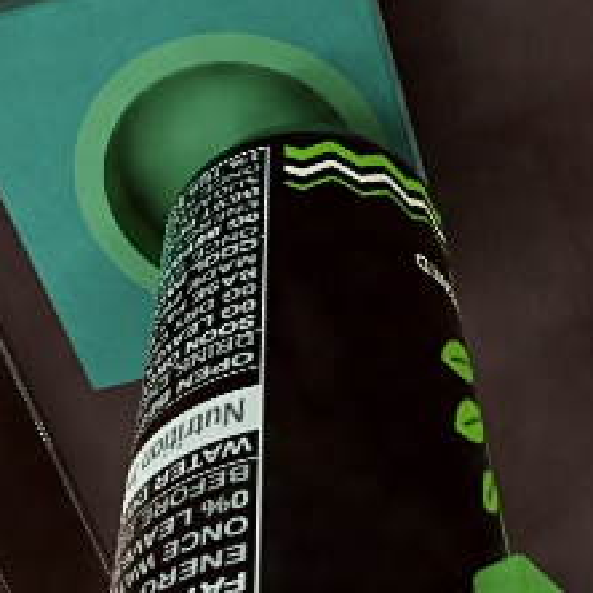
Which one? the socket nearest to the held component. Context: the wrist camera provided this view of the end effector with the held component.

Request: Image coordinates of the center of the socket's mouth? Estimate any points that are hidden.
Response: [234, 184]
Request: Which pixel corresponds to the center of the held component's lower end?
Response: [304, 206]
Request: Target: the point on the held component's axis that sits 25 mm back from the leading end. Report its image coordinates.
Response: [306, 299]
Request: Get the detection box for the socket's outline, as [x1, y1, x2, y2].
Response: [103, 61, 365, 294]
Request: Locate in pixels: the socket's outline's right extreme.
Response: [362, 209]
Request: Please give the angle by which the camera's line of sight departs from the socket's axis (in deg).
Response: 29°
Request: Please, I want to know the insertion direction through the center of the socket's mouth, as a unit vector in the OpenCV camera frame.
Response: [-0.01, -0.39, 0.92]
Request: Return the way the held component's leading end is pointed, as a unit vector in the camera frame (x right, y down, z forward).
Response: [-0.08, -0.59, 0.81]
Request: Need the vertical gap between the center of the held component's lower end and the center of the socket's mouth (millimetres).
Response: 8.2 mm
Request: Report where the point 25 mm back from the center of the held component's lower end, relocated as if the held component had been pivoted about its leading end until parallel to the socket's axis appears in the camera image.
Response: [295, 274]
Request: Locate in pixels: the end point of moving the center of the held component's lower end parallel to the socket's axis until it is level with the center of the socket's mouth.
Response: [306, 187]
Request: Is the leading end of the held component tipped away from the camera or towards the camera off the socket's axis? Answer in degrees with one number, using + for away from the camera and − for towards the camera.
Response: -12
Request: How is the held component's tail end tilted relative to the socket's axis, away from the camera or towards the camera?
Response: Away
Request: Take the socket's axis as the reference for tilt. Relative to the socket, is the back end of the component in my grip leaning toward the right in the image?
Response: Yes
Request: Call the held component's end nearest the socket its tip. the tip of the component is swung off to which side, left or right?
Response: left
